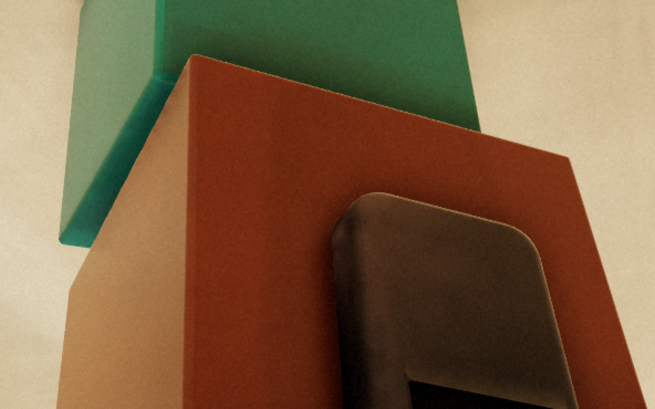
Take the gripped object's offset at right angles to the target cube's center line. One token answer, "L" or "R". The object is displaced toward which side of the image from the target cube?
R
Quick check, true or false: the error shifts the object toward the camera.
True
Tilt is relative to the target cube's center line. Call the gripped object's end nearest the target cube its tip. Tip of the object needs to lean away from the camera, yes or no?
No
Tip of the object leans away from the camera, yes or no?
Yes
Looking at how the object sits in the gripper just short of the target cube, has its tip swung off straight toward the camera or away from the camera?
Its tip has swung 7° away from the camera.
